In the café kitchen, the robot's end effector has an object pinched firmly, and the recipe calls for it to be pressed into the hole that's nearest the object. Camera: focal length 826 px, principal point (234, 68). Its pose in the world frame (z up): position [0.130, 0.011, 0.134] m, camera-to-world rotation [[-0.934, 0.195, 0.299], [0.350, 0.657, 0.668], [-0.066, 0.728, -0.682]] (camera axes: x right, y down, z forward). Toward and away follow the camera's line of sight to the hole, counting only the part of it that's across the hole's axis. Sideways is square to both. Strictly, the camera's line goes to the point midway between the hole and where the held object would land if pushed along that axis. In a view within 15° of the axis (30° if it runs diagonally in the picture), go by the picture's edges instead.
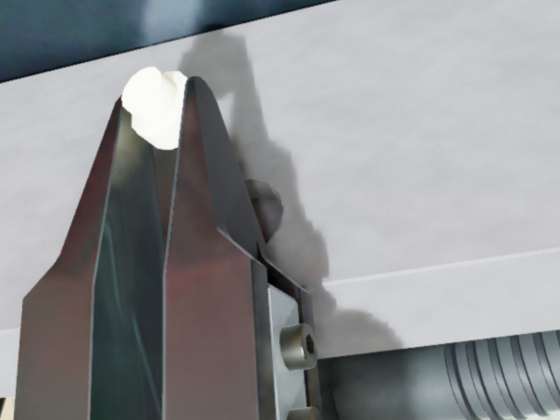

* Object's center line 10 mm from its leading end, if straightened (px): (155, 79)
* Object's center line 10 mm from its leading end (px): (141, 88)
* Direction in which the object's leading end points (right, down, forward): [0.57, 0.52, 0.64]
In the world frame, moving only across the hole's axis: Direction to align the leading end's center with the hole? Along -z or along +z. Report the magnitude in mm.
4.5 mm +z
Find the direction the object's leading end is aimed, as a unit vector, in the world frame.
[-0.24, 0.97, -0.10]
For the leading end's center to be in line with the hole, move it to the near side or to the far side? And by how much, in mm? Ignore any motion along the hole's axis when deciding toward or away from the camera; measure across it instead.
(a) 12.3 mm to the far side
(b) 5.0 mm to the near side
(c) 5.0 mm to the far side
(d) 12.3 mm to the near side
b
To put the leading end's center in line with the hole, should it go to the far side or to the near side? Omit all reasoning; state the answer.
Near side
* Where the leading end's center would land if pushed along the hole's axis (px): (230, 197)
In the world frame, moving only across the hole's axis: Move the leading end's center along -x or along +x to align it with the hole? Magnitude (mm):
2.3 mm -x
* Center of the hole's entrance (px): (240, 216)
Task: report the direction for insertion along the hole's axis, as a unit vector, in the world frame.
[0.00, 1.00, 0.00]
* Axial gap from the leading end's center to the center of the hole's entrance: 23.0 mm
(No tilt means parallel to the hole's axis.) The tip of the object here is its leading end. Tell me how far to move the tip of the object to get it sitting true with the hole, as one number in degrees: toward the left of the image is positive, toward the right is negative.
15°
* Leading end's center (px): (180, 119)
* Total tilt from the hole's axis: 15°
